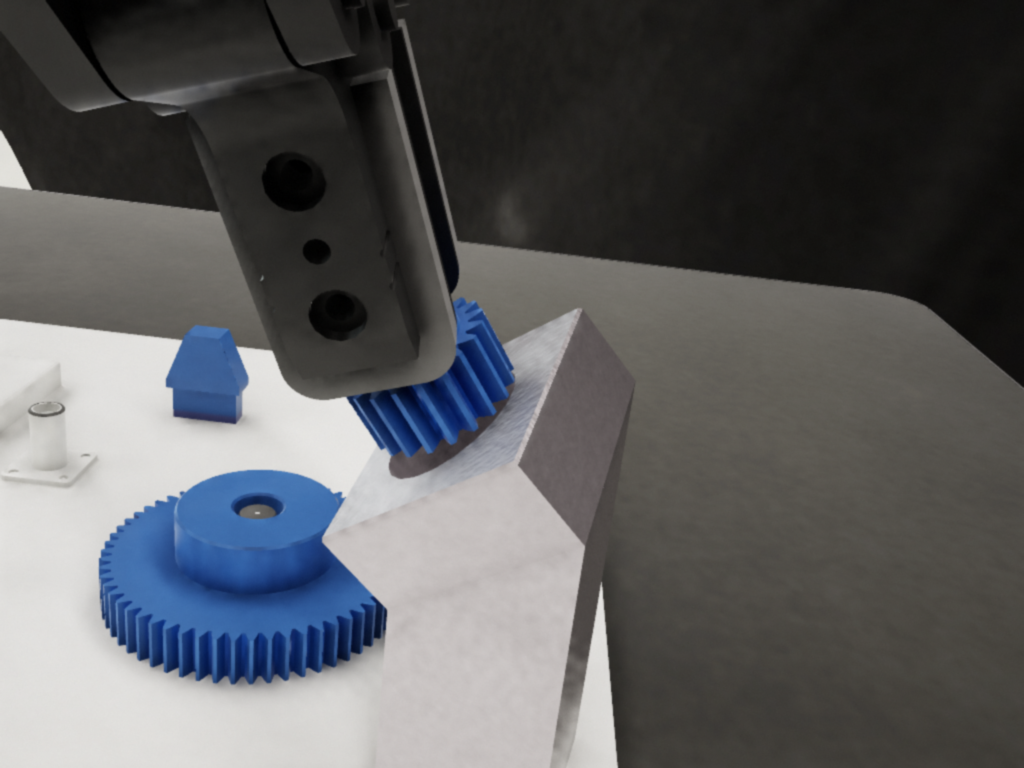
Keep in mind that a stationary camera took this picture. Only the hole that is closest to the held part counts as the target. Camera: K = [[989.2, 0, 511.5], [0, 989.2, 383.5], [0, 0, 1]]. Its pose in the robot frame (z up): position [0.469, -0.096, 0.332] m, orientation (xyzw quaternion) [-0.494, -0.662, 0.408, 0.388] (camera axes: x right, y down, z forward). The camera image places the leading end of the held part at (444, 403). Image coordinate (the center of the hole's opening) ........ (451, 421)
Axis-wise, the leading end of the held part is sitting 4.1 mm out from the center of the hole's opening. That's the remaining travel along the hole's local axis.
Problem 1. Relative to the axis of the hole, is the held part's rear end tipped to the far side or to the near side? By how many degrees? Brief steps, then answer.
Leading end at (444, 403)
10 mm back along its center line: (411, 348)
If it were straight, that would be at (400, 351)
The difference has a component of 3.2 px to the near side
At about 1.92 px/mm, that's 3.2 / 1.92 = 1.7 mm
Its rear end leans asin(1.7 / 10) = 10° that way, so its leading end points to the far side
Final answer: near side, 10 deg

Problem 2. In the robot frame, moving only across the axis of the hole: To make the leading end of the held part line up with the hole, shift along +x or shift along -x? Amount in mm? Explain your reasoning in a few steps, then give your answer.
Move right ≈ -1.0 mm, along [-0.44, 0.62, 0.65]
Move to the far side ≈ 3.5 mm, along [-0.88, -0.46, -0.16]
x: -1.0 × -0.44 + 3.5 × -0.88 = -2.6 mm
Final answer: -x, 2.6 mm

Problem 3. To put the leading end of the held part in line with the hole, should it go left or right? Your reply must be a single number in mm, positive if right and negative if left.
-1.0

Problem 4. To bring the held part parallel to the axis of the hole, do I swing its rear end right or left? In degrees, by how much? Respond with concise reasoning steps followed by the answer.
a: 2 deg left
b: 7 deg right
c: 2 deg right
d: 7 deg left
Leading end at (444, 403)
10 mm back along its center line: (411, 348)
If it were straight, that would be at (400, 351)
The difference has a component of 9.4 px right
At about 7.22 px/mm, that's 9.4 / 7.22 = 1.3 mm
Its rear end leans asin(1.3 / 10) = 7° that way, so its leading end points left
Final answer: d

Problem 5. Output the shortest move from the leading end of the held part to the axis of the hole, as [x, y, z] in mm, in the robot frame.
[-2.7, -2.2, -1.2]

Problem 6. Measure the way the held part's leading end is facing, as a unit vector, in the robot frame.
[-0.29, 0.47, -0.83]

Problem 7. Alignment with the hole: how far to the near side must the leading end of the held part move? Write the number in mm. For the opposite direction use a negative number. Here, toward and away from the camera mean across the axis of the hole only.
-3.5

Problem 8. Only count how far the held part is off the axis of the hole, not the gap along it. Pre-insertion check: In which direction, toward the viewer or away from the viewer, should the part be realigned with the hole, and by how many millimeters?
Away from the viewer, 3.5 mm

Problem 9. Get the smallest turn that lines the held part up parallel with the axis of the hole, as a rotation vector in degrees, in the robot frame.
[11, -3, -5]
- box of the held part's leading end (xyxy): [375, 353, 514, 456]
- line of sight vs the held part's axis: 61 deg
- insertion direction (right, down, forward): [0.58, 0.73, 0.35]
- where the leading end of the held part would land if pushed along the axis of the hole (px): (461, 423)
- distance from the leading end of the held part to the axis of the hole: 3.7 mm
